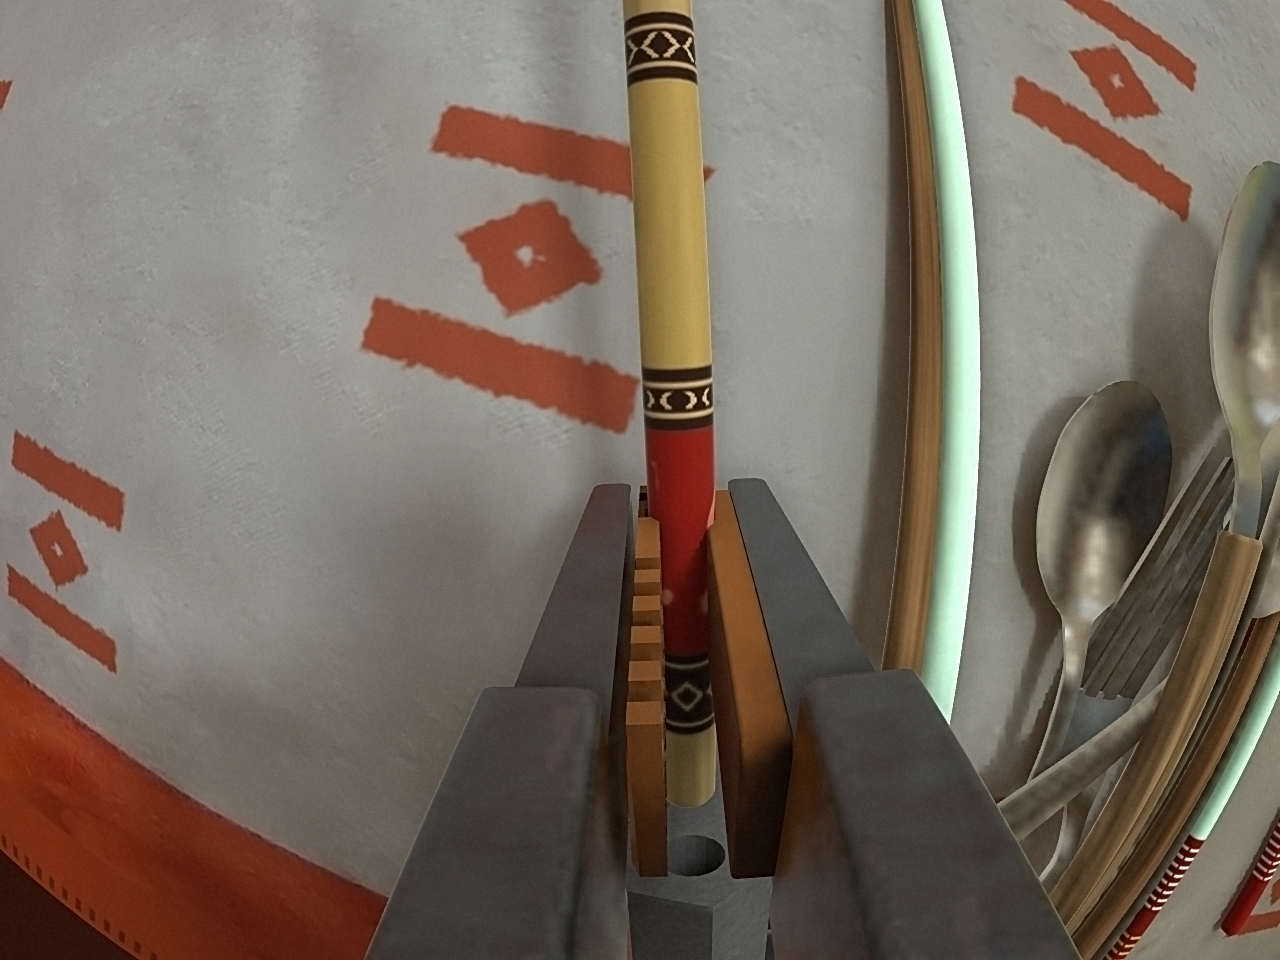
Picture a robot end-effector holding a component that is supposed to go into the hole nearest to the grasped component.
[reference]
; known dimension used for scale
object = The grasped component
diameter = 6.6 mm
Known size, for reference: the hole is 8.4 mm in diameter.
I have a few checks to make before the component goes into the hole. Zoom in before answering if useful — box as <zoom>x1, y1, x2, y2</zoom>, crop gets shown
<zoom>510, 580, 880, 950</zoom>
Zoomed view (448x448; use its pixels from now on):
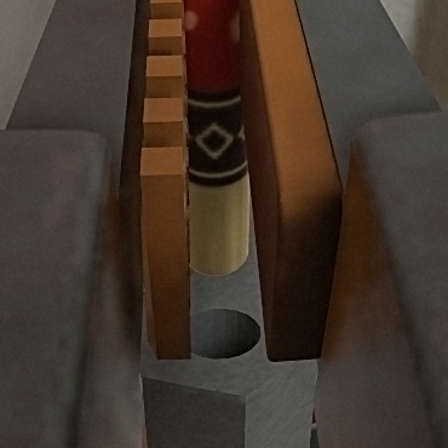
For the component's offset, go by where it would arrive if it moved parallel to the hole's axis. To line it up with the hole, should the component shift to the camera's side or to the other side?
the camera's side
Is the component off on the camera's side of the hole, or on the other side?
the other side
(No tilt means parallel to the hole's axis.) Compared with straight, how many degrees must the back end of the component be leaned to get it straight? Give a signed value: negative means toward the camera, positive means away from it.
+11°
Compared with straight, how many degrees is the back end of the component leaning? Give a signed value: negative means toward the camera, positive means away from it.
-11°
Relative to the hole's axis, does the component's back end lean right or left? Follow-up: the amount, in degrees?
0 degrees
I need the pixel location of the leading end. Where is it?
[215, 257]
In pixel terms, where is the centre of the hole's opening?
[219, 333]
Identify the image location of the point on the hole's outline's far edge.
[219, 308]
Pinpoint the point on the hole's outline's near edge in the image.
[220, 359]
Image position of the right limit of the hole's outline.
[261, 331]
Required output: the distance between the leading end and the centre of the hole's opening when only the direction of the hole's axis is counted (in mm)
7.8 mm
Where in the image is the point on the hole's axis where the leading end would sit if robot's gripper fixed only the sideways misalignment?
[219, 275]
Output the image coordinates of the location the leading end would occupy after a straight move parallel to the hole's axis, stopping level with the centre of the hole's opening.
[216, 314]
